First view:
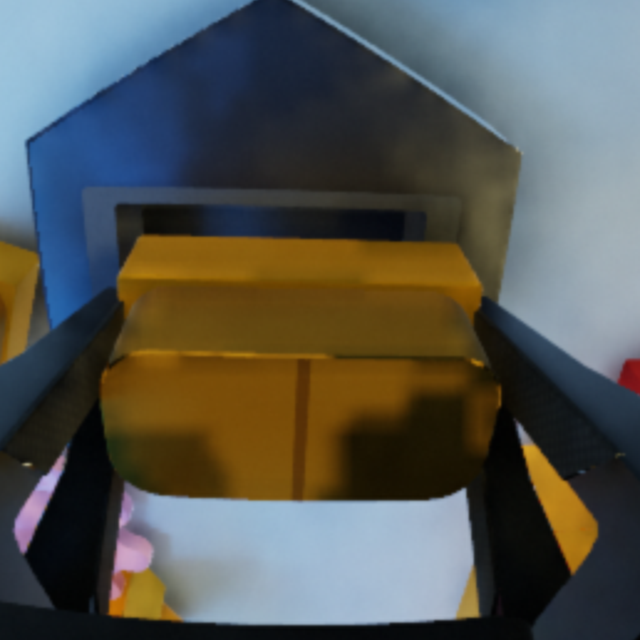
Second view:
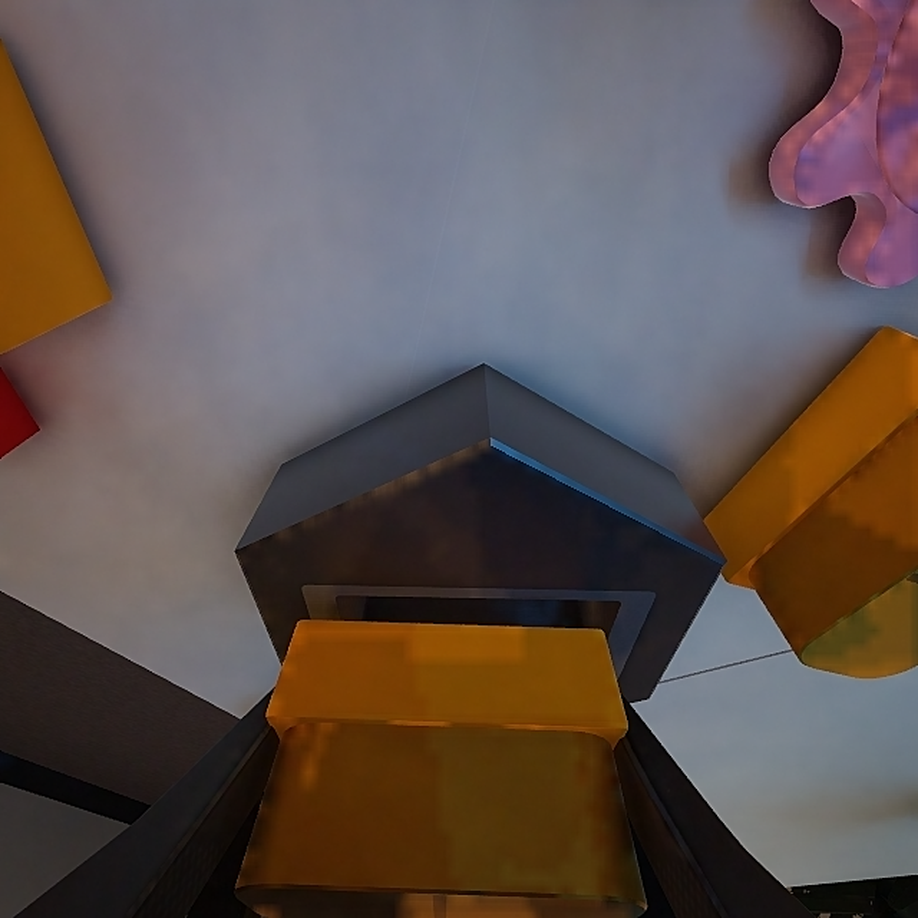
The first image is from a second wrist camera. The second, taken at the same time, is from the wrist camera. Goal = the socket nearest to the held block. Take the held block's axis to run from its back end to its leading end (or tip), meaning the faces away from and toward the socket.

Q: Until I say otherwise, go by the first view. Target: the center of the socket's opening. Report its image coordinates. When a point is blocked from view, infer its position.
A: (268, 278)

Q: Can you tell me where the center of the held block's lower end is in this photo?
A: (297, 309)

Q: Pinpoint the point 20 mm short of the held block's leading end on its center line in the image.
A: (298, 364)

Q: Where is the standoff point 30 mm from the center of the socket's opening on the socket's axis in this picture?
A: (261, 357)

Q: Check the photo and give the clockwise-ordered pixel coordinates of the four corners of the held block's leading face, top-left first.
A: (137, 234), (459, 242), (439, 375), (148, 369)

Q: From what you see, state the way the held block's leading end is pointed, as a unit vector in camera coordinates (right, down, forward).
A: [0.00, -0.42, 0.91]

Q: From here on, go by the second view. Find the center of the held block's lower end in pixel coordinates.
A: (450, 663)

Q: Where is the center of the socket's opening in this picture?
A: (475, 638)

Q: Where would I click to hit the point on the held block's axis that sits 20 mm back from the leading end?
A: (445, 766)

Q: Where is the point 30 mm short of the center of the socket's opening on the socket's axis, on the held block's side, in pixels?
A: (479, 786)

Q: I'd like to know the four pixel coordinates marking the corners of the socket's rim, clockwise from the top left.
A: (334, 595), (622, 600), (593, 675), (352, 670)

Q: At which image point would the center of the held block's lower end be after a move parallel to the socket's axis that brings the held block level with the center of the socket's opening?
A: (450, 631)

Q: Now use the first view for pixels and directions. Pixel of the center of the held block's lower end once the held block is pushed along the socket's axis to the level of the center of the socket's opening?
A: (297, 291)

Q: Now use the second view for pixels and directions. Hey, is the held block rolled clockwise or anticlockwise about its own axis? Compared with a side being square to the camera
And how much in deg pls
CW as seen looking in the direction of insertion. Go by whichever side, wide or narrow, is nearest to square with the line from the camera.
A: 1 deg anticlockwise

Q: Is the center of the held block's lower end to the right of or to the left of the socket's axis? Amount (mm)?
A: 5.9 mm left

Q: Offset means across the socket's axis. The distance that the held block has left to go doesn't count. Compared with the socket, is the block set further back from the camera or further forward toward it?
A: Further forward

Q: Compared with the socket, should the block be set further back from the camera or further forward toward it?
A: Further back

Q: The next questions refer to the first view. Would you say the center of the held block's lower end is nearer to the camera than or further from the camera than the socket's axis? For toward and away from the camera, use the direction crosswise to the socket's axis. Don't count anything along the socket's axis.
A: further

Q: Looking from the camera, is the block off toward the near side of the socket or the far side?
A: Far side
